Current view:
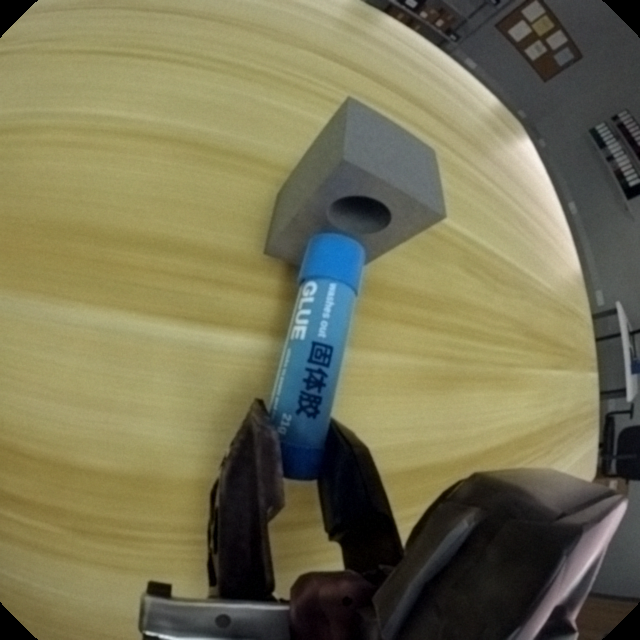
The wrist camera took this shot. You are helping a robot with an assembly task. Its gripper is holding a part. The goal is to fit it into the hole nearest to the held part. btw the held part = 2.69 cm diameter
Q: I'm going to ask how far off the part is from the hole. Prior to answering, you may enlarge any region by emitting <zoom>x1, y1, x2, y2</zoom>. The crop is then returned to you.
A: <zoom>210, 140, 530, 460</zoom>
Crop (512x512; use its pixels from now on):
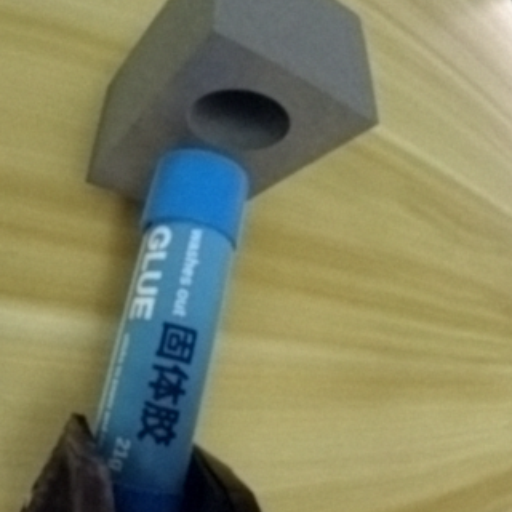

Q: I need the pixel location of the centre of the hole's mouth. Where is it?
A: [238, 122]

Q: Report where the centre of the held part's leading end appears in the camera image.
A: [203, 175]

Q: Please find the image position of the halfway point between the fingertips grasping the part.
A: [127, 430]

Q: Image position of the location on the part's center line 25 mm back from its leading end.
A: [184, 254]

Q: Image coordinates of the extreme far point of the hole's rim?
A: [235, 151]

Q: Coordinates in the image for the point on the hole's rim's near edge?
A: [242, 88]

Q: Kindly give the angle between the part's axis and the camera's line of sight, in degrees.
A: 59°

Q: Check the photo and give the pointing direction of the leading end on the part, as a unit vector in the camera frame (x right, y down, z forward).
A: [0.22, -0.93, 0.29]

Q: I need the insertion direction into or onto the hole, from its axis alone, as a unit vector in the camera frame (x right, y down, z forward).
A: [0.10, -0.95, 0.29]

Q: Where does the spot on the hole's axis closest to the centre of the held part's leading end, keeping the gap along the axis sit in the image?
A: [237, 154]

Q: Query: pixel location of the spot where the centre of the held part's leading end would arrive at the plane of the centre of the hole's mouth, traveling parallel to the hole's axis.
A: [206, 145]

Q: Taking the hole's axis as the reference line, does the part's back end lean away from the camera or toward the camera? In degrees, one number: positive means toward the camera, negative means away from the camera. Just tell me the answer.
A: 1

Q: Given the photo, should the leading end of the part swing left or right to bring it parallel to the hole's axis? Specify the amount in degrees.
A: Left, 7°

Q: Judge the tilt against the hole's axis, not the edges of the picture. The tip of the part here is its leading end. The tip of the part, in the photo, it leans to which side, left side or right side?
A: right

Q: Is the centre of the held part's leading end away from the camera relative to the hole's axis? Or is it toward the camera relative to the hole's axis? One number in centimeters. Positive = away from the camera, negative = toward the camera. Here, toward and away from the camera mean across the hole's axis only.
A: 1.26

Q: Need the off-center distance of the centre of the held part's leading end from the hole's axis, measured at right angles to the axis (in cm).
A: 1.54 cm
